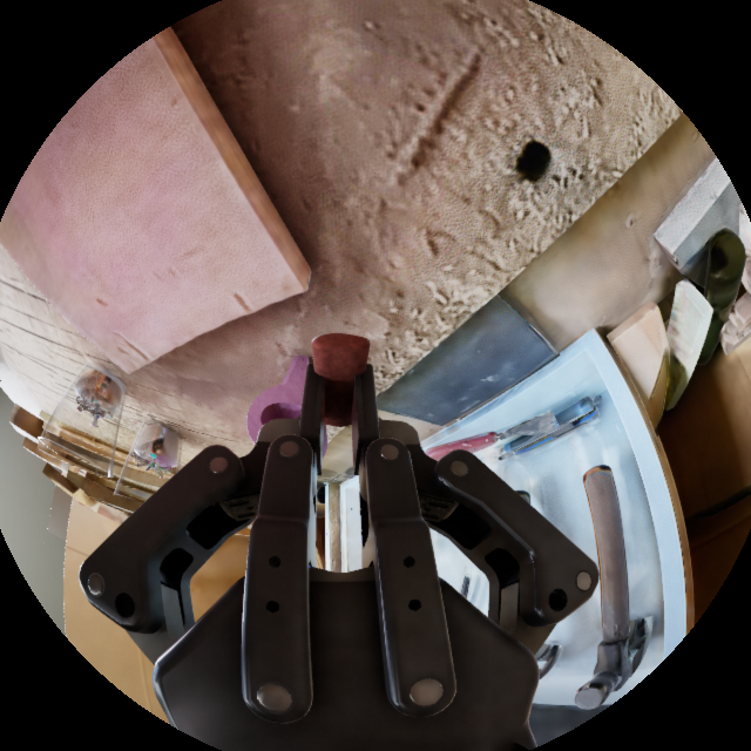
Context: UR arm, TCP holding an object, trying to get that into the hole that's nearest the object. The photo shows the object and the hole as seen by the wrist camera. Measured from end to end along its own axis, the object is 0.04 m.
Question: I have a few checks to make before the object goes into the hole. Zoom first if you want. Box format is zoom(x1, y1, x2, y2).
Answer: zoom(200, 260, 440, 500)
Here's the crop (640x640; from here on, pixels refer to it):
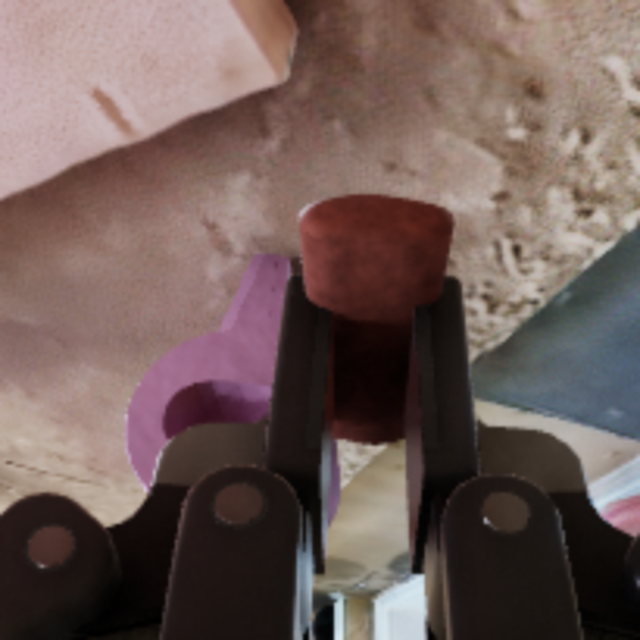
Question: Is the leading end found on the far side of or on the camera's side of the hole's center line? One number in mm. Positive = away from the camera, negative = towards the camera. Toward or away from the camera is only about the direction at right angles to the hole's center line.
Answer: -10
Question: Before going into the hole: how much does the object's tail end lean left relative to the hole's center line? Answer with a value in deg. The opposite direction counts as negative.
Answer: -4
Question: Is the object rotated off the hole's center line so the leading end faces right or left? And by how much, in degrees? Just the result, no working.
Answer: 4 degrees left
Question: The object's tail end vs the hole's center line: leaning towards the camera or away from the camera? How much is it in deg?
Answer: 12 degrees away
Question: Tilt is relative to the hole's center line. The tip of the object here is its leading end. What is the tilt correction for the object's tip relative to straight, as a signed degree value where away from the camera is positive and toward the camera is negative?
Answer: +12°
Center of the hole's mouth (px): (226, 418)
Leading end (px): (368, 419)
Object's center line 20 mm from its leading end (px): (371, 329)
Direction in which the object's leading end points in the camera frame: [-0.12, 0.75, 0.65]
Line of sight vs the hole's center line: 30 degrees
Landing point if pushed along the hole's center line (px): (369, 444)
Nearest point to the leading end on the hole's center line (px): (217, 393)
